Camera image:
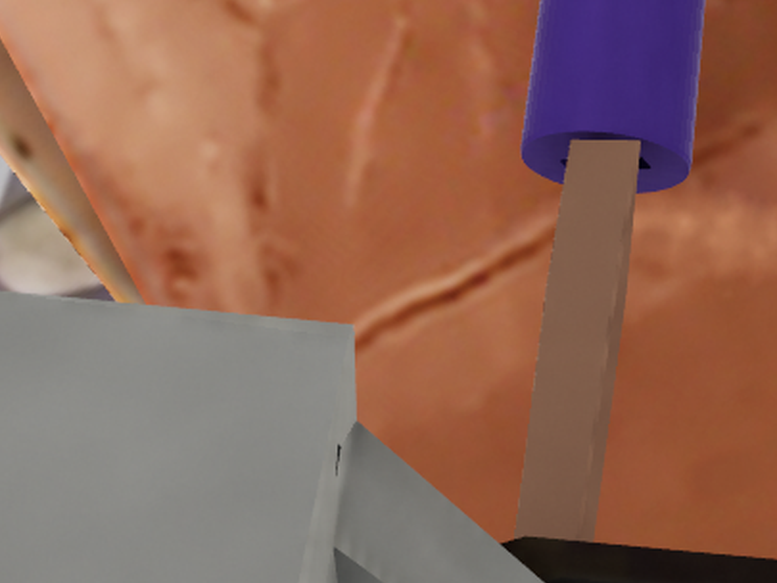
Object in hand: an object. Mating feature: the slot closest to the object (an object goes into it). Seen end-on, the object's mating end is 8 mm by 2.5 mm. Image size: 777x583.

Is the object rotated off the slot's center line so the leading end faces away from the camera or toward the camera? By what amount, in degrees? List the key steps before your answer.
If it were straight, the object would be seen about 68° from end-on
It's seen about 78° from end-on
Its back end leans 78 - 68 = 10° away from the camera, so its leading end points toward the camera
So: Toward, 10 degrees

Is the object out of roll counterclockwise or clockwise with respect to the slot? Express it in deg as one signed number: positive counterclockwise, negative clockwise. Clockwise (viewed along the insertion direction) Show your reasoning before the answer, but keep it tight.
Across its leading end, its midline runs from x=570, y=140 to x=640, y=141
Matched to the slot, that would run from x=568, y=139 to x=642, y=142
So it's rolled about 6° counterclockwise
So: 6

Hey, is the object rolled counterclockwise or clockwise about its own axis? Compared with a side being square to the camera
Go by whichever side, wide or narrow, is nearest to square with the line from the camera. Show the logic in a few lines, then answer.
Across its leading end, its midline runs from x=570, y=140 to x=640, y=141
Square to the camera, that would run from x=565, y=135 to x=645, y=145
So it's rolled about 31° counterclockwise
So: Counterclockwise

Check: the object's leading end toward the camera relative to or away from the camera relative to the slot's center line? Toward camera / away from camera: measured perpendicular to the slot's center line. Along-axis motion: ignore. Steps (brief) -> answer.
Leading end at x=605, y=140, slot at x=605, y=164
Gap along the axis ≈ 0.7 mm
Pushed straight in, it lands at x=605, y=134
Its miss has a component of 29.8 px toward the camera
Scale that way ≈ 3.58 px/mm
Offset = 29.8 / 3.58 = 8.3 mm
So: Toward
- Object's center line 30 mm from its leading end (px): x=565, y=447
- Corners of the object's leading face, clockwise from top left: x=568, y=139, x=638, y=140, x=642, y=142, x=573, y=141
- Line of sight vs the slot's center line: 69 degrees
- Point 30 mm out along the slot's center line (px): x=573, y=450
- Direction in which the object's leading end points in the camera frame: [0.12, -0.97, 0.20]
